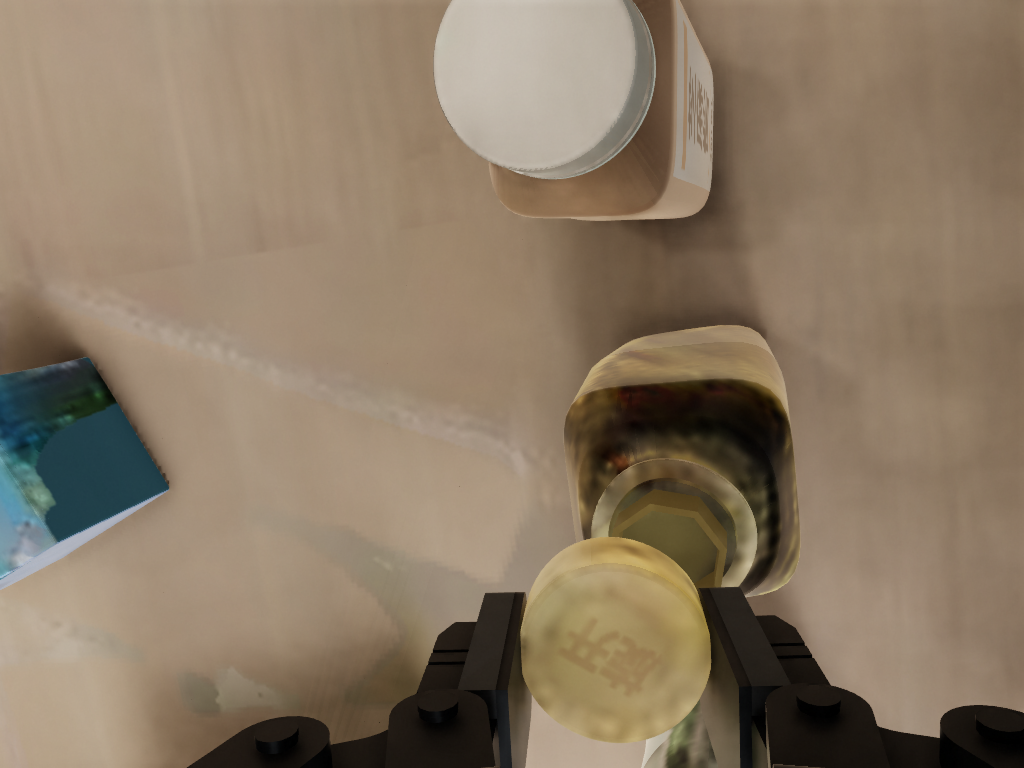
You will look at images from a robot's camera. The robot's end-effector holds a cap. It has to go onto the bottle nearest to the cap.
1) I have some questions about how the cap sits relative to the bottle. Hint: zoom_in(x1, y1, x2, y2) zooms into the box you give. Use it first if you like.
zoom_in(440, 348, 860, 768)
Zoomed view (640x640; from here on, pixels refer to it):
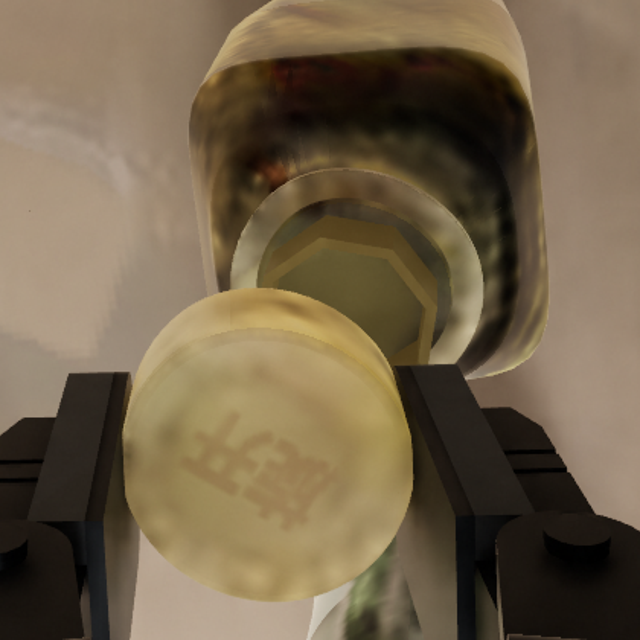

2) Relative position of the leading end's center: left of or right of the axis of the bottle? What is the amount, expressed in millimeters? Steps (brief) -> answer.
Leading end at [263, 415], bottle at [344, 324]
Gap along the axis ≈ 34.9 mm
Pushed straight on, it lands at [295, 305]
Its miss has a component of 51.8 px left
Scale that way ≈ 7.56 px/mm
Offset = 51.8 / 7.56 = 6.9 mm
So: Left, 6.9 mm

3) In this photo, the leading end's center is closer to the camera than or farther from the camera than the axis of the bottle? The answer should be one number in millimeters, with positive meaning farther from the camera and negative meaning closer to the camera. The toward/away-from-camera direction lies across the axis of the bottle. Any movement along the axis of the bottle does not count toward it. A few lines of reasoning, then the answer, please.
Leading end at [263, 415], bottle at [344, 324]
Gap along the axis ≈ 34.9 mm
Pushed straight on, it lands at [295, 305]
Its miss has a component of 5.8 px closer to the camera
Scale that way ≈ 6.99 px/mm
Offset = 5.8 / 6.99 = 0.8 mm
So: -0.8

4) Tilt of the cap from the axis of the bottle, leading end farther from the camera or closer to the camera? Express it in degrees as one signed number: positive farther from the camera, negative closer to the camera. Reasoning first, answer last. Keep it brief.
If it were straight, the cap would be seen about 26° from end-on
It's seen about 19° from end-on
Its back end leans 26 - 19 = 7° closer to the camera, so its leading end points farther from the camera
So: 7
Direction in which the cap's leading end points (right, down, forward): [0.06, -0.07, 1.00]
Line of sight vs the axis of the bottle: 21 degrees
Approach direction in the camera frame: [0.23, -0.17, 0.96]
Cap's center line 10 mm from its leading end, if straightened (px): [251, 456]
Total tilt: 12 degrees
